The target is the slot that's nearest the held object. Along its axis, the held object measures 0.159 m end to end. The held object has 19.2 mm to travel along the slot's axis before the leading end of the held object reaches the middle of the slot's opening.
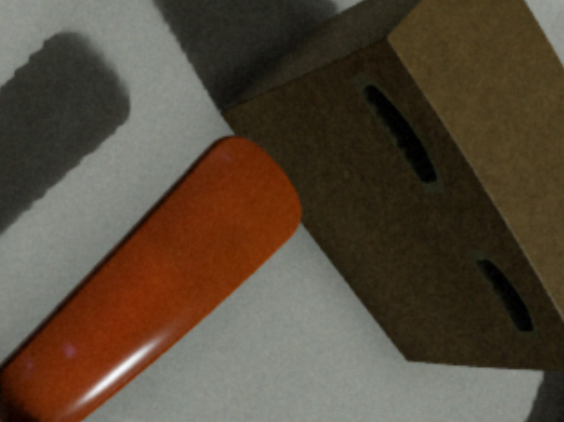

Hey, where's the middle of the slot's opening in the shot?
x=402, y=134

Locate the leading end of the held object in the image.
x=277, y=166

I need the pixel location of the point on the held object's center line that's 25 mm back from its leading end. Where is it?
x=180, y=262

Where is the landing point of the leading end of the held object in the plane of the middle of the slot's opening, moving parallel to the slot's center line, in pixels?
x=335, y=107

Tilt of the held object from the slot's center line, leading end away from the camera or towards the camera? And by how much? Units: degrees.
8° towards

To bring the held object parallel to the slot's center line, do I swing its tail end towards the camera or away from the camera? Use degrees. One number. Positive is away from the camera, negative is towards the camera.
-8

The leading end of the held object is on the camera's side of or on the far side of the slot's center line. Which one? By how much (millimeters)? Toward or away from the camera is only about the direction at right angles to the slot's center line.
7.3 mm to the far side

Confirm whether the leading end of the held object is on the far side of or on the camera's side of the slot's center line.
far side

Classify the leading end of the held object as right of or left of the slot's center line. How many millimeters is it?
13.5 mm left
